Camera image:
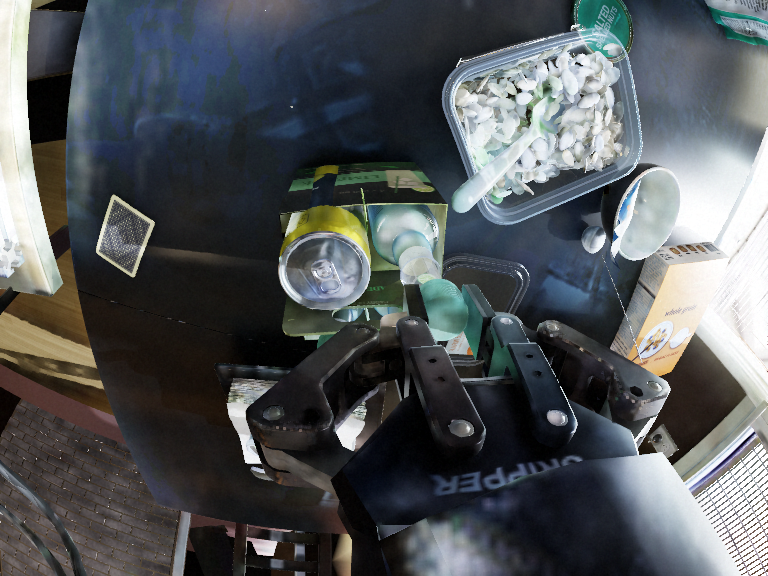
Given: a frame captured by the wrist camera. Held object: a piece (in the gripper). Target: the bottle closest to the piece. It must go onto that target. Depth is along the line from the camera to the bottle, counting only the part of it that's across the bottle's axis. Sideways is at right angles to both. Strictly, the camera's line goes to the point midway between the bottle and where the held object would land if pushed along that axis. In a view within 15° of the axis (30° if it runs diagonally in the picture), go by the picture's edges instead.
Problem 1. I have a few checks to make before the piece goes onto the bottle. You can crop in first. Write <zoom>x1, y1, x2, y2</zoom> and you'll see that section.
<zoom>380, 250, 480, 350</zoom>
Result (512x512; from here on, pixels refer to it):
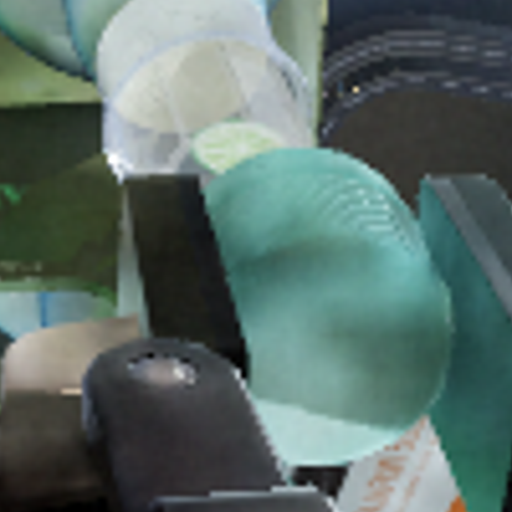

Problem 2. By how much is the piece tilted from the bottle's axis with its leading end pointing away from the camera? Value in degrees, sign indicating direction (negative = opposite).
13

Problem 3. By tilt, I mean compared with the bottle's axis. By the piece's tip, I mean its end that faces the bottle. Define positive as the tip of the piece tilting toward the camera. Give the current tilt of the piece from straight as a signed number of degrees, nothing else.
-13

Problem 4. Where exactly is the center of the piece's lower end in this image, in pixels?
x=292, y=258

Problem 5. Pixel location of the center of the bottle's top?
x=236, y=200

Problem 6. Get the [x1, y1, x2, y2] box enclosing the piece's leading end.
[171, 145, 410, 364]

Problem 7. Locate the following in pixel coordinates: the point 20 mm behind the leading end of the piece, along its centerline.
x=326, y=352

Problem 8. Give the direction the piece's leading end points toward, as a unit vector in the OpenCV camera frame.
[-0.02, -0.40, 0.91]

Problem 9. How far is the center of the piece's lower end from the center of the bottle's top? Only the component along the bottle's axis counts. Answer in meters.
0.012 m

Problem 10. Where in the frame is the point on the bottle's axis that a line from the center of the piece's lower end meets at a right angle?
x=260, y=267

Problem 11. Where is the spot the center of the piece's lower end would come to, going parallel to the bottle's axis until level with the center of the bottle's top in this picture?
x=266, y=192
